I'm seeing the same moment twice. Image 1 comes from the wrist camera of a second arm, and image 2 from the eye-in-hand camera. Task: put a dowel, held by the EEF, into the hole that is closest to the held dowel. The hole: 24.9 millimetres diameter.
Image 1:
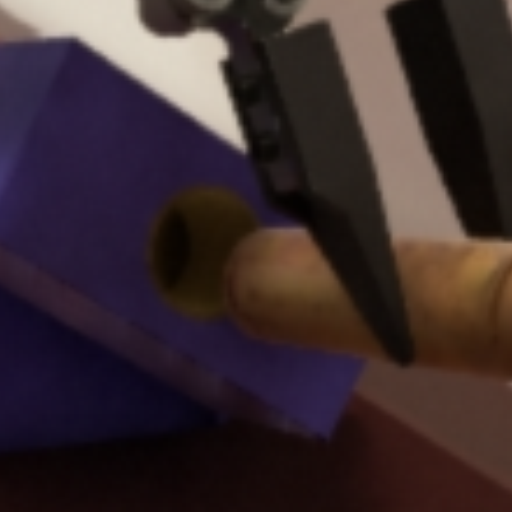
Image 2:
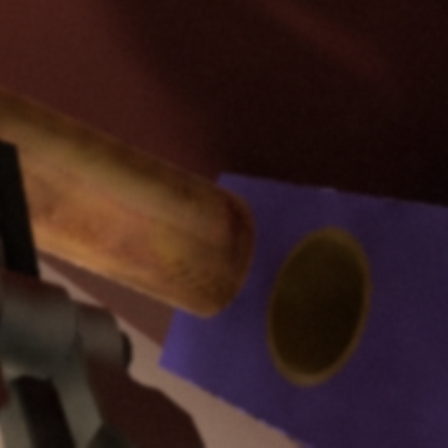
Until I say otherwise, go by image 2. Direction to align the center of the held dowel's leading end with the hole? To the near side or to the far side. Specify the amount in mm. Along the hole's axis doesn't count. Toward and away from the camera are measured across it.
near side, 9.0 mm
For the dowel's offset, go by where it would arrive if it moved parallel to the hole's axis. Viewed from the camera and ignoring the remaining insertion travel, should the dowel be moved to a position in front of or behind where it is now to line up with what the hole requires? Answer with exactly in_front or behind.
in_front
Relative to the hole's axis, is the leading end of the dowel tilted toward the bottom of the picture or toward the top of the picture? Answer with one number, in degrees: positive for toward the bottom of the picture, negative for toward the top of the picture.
-1
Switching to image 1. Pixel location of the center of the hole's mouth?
(207, 253)
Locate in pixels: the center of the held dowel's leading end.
(270, 285)
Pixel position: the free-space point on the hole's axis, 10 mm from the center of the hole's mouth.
(227, 255)
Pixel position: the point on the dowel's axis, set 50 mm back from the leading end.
(389, 298)
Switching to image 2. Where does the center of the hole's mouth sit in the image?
(315, 303)
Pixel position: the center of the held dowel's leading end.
(219, 254)
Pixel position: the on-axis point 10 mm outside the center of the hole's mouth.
(270, 283)
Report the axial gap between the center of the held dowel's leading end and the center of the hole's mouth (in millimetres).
16.1 mm
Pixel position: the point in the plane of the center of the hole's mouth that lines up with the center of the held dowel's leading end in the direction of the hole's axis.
(289, 286)
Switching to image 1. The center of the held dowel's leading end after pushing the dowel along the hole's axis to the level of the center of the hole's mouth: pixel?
(236, 280)
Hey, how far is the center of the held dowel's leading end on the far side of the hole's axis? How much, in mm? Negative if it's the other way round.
7.7
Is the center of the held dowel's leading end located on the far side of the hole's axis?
yes
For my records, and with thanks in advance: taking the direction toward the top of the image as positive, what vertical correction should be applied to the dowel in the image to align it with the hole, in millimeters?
+4.8 mm
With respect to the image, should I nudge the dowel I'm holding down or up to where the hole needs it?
up
